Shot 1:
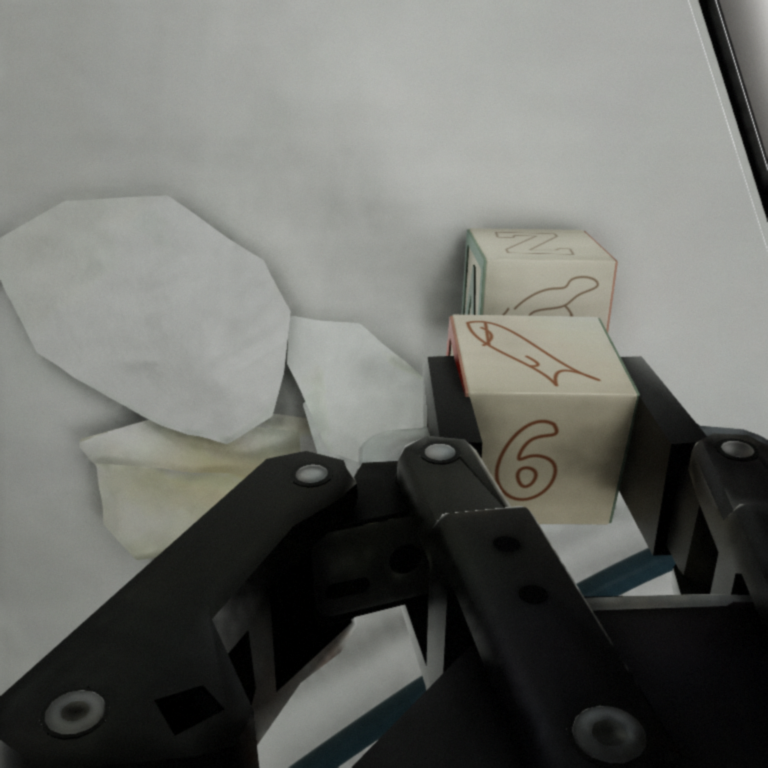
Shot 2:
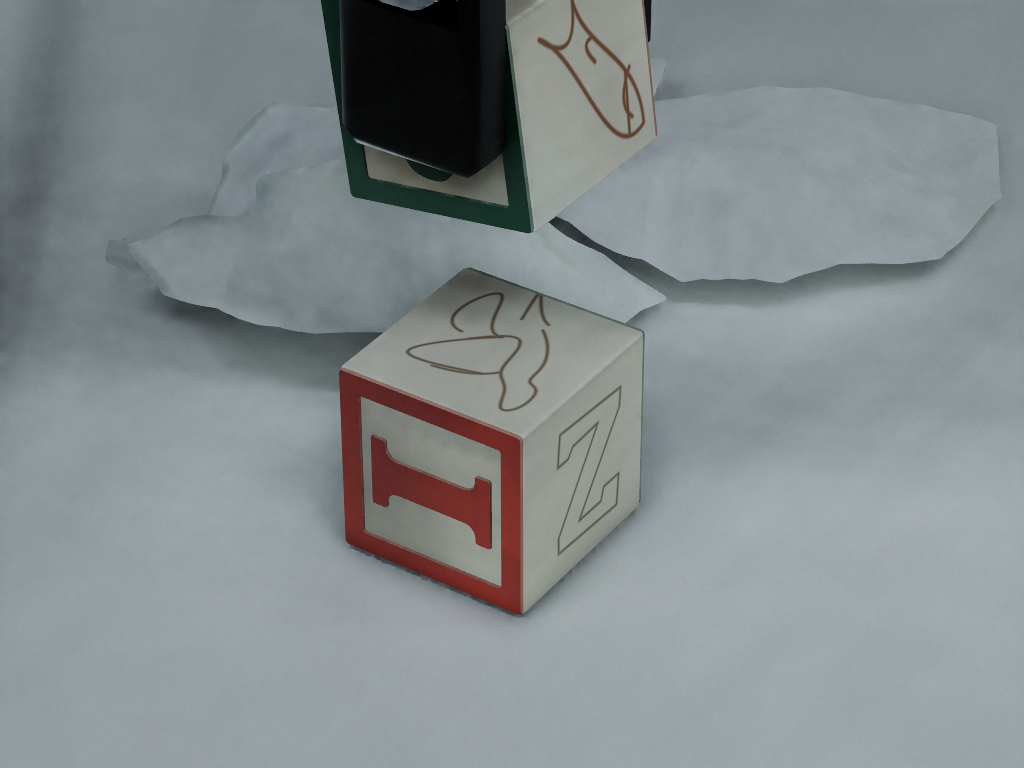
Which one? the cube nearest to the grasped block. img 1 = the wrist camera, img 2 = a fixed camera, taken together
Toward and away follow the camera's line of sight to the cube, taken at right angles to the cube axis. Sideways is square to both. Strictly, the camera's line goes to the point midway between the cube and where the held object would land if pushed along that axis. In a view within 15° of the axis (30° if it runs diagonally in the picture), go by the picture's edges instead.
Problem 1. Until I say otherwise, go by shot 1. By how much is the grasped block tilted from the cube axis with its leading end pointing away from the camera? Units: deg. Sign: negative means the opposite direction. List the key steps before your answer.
Leading end at (516, 377)
20 mm back along its center line: (533, 432)
If it were straight, that would be at (536, 419)
The difference has a component of 10.6 px further from the camera
At about 4.64 px/mm, that's 10.6 / 4.64 = 2.3 mm
Its tail end leans asin(2.3 / 20) = 7° that way, so its leading end points nearer to the camera
Answer: -7
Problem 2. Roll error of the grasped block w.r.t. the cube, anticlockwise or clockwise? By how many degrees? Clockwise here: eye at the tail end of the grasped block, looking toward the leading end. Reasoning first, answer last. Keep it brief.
Across its leading end, its midline runs from (444, 376) to (588, 378)
Matched to the cube, that would run from (444, 376) to (588, 378)
So it's rolled about 0°
Answer: 0°
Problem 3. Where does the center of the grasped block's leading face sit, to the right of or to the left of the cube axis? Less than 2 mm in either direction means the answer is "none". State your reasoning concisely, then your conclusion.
Leading end at (516, 377), cube at (545, 322)
Gap along the axis ≈ 21.6 mm
Pushed straight on, it lands at (499, 341)
Its miss has a component of 49.2 px to the left
Scale that way ≈ 4.37 px/mm
Offset = 49.2 / 4.37 = 11.3 mm
Answer: left
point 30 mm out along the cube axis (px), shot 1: (577, 372)
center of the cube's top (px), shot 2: (492, 348)
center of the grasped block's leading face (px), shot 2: (505, 167)
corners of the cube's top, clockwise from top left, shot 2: (335, 367), (466, 263), (647, 329), (521, 439)
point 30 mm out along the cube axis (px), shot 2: (491, 156)
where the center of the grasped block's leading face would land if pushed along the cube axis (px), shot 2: (506, 302)
